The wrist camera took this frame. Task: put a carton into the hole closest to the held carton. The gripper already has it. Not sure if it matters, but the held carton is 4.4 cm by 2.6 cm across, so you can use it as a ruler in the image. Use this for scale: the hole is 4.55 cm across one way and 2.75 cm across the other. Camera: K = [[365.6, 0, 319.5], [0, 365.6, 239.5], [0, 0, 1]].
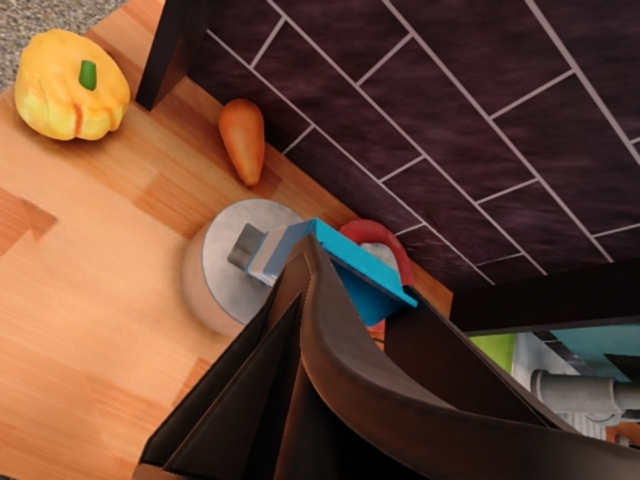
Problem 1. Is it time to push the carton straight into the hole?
No. Swing the carton's back end 8° up in the image and 17° away from the camera, pivoting on its leading end. Shift the carton 8.8 mm up in the image and 3.3 mm towards the camera. Then slide it straight in.
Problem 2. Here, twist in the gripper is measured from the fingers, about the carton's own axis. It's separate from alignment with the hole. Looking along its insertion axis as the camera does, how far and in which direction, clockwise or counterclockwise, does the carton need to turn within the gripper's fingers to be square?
It needs to turn 5° counterclockwise in the fingers.
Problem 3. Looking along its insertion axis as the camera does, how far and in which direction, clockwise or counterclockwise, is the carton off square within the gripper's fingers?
It's 5° clockwise off square in the fingers.
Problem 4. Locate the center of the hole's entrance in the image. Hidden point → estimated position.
[269, 261]
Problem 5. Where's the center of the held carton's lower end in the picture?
[286, 269]
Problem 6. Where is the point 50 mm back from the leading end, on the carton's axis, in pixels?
[321, 272]
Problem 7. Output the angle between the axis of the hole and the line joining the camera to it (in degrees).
31°
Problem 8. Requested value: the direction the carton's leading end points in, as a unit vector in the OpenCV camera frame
[-0.39, 0.05, 0.92]
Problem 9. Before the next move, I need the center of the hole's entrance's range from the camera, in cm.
21.8 cm
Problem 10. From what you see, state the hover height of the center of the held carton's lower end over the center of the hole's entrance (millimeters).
8.5 mm
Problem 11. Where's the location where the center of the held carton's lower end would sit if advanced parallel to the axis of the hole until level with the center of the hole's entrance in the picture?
[279, 272]
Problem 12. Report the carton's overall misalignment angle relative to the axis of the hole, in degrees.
18°
